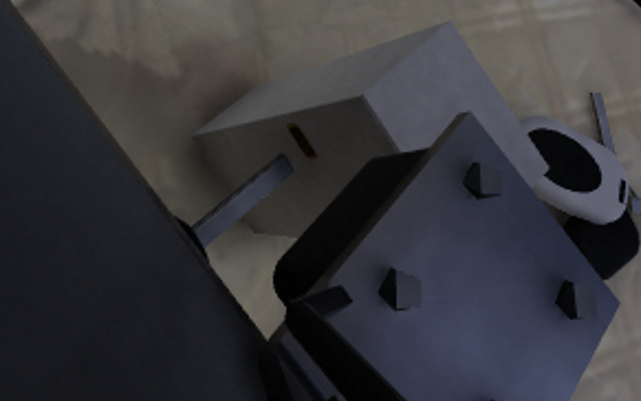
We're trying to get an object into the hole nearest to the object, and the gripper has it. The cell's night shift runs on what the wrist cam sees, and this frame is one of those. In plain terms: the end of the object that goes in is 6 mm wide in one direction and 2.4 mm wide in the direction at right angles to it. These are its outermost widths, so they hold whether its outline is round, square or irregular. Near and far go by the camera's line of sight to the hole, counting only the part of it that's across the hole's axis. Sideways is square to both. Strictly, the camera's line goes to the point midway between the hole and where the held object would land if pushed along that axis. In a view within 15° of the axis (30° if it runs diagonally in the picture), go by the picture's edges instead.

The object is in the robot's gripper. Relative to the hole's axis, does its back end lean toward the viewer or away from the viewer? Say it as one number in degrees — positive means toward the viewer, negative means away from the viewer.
-5

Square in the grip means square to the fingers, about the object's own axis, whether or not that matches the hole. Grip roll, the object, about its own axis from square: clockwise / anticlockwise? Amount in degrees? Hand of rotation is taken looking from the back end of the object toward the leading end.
Can't tell exactly from this view: probably between 32° clockwise and 10° anticlockwise. I'd look again from closer, or from another side.

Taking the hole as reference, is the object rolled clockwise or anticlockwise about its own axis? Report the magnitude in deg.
Can't tell exactly from this view: somewhere between 45° clockwise and 3° clockwise. A closer look or another angle would help.

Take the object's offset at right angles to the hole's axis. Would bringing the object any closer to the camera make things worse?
No

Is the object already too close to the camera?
No

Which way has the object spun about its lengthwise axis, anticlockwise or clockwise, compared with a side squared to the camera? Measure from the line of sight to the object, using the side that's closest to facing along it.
clockwise
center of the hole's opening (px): (302, 141)
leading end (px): (288, 161)
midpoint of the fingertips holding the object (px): (160, 270)
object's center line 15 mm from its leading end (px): (244, 198)
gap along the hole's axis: 5.0 mm
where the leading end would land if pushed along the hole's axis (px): (301, 150)
